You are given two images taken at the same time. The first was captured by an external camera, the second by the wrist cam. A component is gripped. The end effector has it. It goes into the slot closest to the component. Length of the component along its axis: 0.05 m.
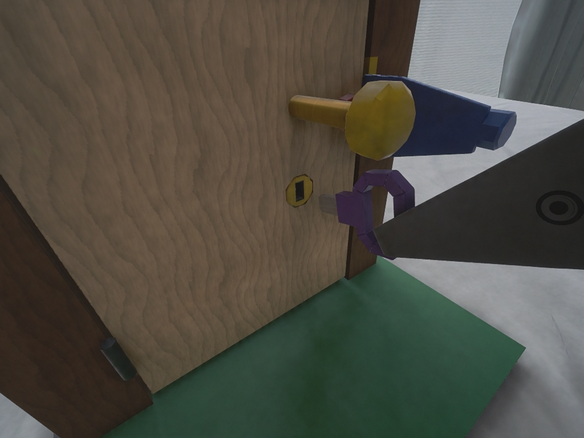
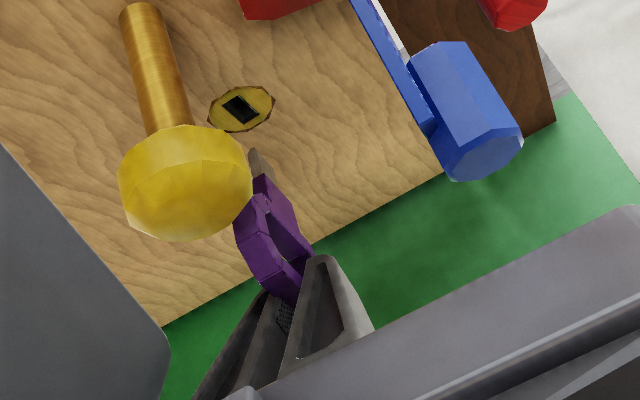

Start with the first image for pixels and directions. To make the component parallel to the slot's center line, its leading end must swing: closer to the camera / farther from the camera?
closer

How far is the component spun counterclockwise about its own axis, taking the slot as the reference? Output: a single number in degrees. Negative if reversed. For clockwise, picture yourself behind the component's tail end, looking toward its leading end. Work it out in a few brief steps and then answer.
Across its leading end, its midline runs from (318, 194) to (321, 210)
Matched to the slot, that would run from (318, 194) to (321, 210)
So it's rolled about 0°
Answer: 0
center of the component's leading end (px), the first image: (319, 202)
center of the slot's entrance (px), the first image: (299, 191)
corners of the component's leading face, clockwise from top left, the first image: (317, 195), (320, 194), (322, 209), (319, 210)
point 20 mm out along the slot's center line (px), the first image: (323, 205)
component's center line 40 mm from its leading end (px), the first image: (386, 215)
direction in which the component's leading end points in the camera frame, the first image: [-0.57, -0.18, 0.80]
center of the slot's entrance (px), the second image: (240, 110)
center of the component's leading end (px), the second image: (258, 156)
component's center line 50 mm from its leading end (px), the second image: (295, 300)
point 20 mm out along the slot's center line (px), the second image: (260, 165)
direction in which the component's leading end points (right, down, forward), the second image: [-0.23, -0.68, 0.70]
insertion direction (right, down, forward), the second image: [-0.33, -0.81, 0.49]
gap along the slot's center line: 17.1 mm
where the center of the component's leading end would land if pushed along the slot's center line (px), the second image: (241, 109)
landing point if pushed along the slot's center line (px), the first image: (300, 190)
